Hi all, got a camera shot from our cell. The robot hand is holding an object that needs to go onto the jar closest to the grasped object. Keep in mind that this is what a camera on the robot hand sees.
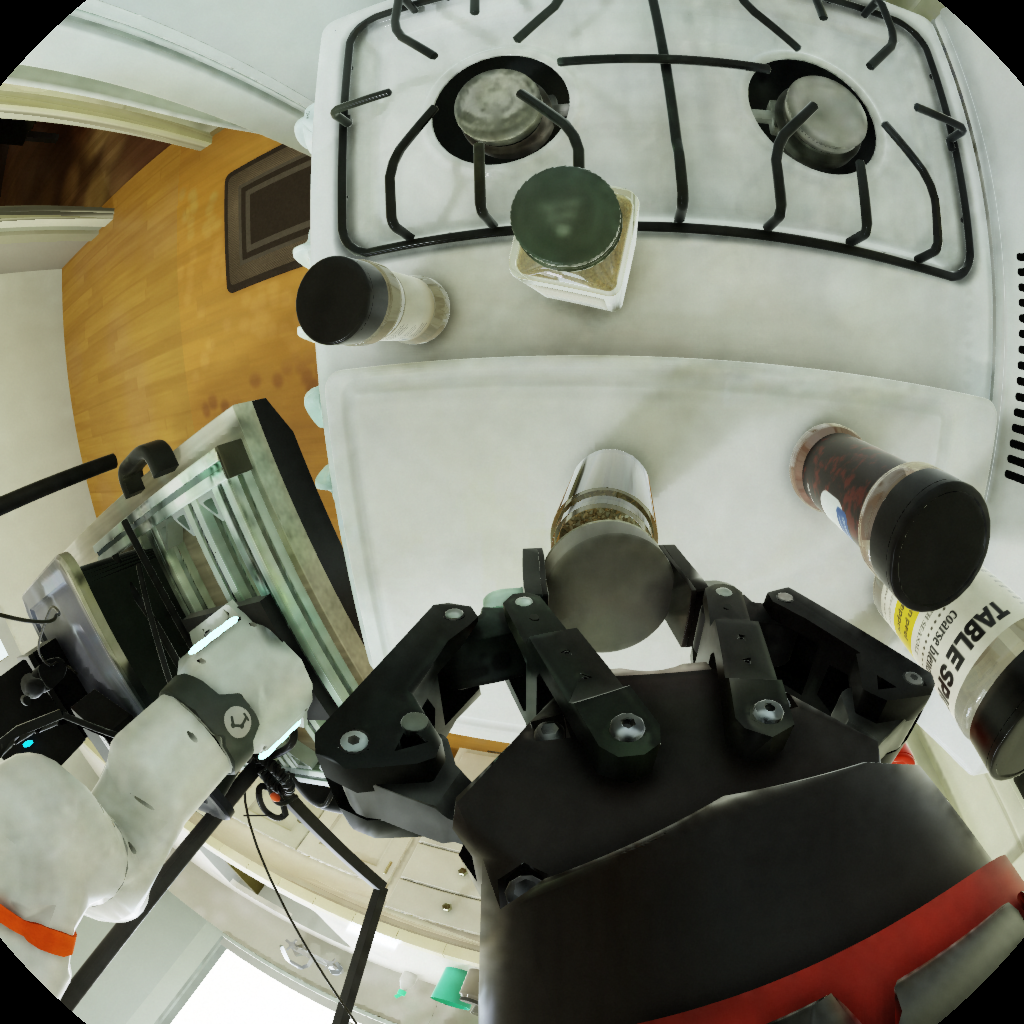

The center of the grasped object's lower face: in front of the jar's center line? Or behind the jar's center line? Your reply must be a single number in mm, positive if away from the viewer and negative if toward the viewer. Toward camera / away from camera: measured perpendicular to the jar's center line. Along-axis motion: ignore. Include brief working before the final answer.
Leading end at (603, 579), jar at (602, 553)
Gap along the axis ≈ 13.0 mm
Pushed straight on, it lands at (605, 563)
Its miss has a component of 9.9 px away from the viewer
Scale that way ≈ 2.4 px/mm
Offset = 9.9 / 2.4 = 4.1 mm
Answer: 4.1
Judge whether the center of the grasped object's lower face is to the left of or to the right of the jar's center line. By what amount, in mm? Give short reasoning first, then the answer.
Leading end at (603, 579), jar at (602, 553)
Gap along the axis ≈ 13.0 mm
Pushed straight on, it lands at (605, 563)
Its miss has a component of 4.7 px to the right
Scale that way ≈ 2.65 px/mm
Offset = 4.7 / 2.65 = 1.8 mm
Answer: right, 1.8 mm
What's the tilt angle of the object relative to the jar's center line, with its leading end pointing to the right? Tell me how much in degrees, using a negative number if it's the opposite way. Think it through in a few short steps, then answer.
Leading end at (603, 579)
10 mm back along its center line: (609, 593)
If it were straight, that would be at (601, 594)
The difference has a component of 7.1 px to the right
At about 2.99 px/mm, that's 7.1 / 2.99 = 2.4 mm
Its back end leans asin(2.4 / 10) = 14° that way, so its leading end points to the left
Answer: -14
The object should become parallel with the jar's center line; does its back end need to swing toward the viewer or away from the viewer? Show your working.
Leading end at (603, 579)
10 mm back along its center line: (609, 593)
If it were straight, that would be at (601, 594)
The difference has a component of 1.4 px toward the viewer
At about 2.6 px/mm, that's 1.4 / 2.6 = 0.5 mm
Its back end leans asin(0.5 / 10) = 3° that way, so its leading end points away from the viewer
Answer: away
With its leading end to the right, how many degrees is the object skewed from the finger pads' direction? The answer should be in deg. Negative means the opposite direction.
0
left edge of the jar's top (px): (550, 546)
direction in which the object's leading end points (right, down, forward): [0.00, -0.31, 0.95]
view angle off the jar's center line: 25°
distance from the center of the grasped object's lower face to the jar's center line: 4.5 mm
